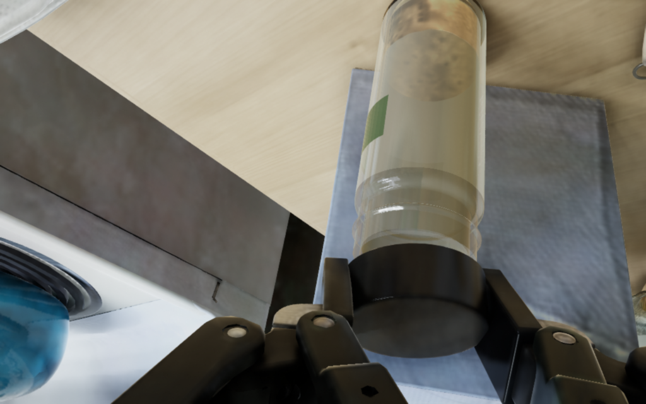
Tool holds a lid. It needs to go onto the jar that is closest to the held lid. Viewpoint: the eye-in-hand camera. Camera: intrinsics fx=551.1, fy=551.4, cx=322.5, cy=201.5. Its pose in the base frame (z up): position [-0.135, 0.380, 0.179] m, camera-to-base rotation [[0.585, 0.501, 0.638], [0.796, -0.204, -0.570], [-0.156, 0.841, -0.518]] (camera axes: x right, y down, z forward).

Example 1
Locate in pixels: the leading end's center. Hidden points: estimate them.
(412, 281)

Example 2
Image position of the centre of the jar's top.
(413, 260)

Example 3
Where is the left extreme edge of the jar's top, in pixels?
(352, 255)

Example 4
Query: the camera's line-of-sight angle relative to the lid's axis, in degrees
61°

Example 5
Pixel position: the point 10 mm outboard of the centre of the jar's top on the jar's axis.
(410, 291)

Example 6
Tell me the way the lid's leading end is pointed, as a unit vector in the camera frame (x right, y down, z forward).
[0.07, -0.79, 0.60]

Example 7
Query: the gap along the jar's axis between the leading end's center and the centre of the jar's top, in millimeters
5.6 mm

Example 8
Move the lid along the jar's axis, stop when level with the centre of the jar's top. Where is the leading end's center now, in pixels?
(413, 263)

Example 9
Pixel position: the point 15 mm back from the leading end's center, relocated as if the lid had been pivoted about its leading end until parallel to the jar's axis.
(408, 329)

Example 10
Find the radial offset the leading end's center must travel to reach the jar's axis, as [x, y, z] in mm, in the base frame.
[-1.8, 0.8, 0.0]

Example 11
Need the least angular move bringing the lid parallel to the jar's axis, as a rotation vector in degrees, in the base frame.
[7, 2, 0]

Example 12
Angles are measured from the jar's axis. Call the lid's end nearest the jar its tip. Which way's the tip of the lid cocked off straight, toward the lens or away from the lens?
Away

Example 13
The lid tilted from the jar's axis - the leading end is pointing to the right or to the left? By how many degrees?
Left, 5°

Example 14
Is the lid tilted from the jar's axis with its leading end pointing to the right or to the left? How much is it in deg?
Left, 5°

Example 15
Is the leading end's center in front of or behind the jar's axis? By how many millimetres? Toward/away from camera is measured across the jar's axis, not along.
Behind, 2.0 mm
